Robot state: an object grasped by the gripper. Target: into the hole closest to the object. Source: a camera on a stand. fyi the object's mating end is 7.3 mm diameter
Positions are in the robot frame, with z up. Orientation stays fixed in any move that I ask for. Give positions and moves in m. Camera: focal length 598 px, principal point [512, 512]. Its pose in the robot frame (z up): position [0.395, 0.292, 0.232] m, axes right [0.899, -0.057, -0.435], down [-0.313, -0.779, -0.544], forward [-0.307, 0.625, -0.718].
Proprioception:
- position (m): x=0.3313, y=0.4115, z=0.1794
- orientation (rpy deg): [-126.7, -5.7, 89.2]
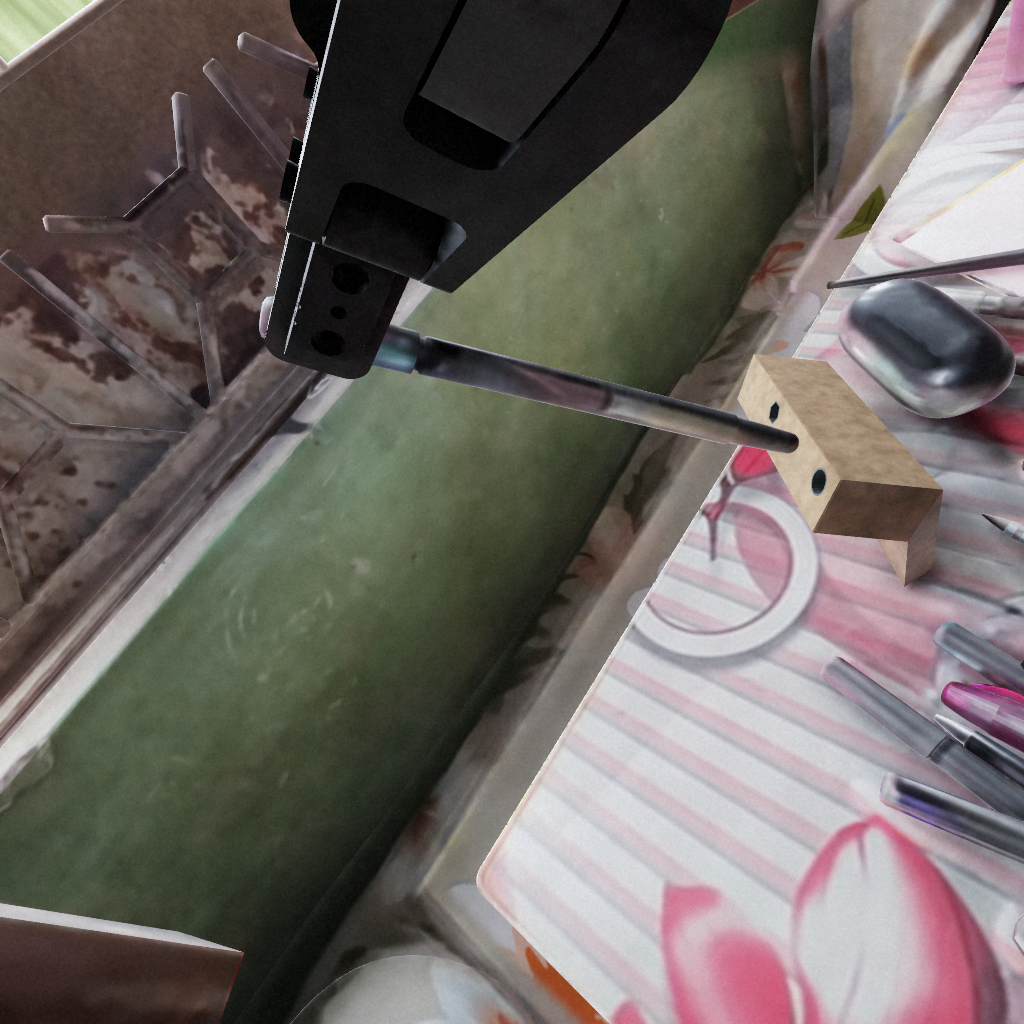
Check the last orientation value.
[-126.7, -5.7, 89.2]
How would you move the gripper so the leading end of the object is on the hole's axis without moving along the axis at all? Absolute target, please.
x=0.3260, y=0.4052, z=0.1719
